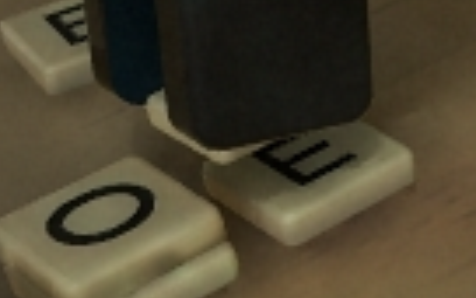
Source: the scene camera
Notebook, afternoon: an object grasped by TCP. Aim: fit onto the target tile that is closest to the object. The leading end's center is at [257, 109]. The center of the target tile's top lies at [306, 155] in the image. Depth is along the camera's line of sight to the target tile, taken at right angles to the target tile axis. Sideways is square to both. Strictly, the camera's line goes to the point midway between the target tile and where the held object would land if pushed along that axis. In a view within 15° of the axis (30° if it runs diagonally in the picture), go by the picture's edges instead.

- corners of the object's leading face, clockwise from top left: [147, 124], [287, 56], [367, 94], [223, 168]
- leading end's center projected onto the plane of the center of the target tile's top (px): [271, 161]

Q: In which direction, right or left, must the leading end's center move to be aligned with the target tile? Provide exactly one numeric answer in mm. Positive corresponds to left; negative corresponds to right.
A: -4.0

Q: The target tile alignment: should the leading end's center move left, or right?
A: right

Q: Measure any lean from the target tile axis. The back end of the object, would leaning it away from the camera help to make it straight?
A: No

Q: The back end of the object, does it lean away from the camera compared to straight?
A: Yes

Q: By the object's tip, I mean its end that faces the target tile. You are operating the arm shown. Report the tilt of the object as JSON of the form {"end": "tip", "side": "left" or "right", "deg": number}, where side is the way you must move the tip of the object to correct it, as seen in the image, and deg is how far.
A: {"end": "tip", "side": "left", "deg": 4}

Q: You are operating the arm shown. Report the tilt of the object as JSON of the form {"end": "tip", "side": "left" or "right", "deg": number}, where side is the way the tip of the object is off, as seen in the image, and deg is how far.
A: {"end": "tip", "side": "right", "deg": 4}

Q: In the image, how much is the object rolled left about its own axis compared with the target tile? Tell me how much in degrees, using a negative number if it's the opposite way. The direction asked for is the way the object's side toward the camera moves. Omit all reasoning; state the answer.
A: 3
